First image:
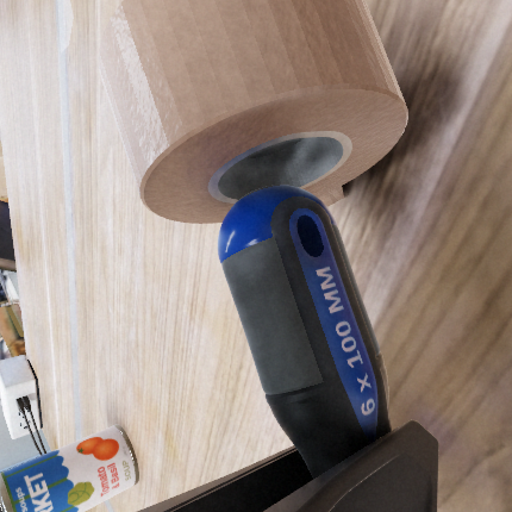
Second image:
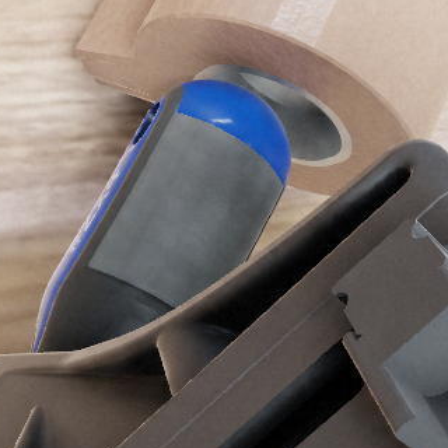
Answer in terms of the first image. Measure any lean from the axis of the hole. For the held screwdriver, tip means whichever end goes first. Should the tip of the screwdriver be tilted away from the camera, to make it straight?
Yes
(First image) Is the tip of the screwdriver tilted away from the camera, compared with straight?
No
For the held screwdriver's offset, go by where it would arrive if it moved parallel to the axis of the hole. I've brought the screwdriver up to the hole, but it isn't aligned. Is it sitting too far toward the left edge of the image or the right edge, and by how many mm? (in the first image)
The left edge, 7.1 mm
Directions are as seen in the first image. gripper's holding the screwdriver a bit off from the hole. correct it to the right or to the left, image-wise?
to the right
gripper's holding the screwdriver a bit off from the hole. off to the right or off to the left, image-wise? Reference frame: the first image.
to the left
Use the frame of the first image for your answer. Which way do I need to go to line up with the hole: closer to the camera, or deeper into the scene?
Closer to the camera.
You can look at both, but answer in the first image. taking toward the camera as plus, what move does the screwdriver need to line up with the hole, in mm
+6.3 mm
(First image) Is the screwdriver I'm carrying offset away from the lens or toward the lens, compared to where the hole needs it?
It's offset away from the lens.
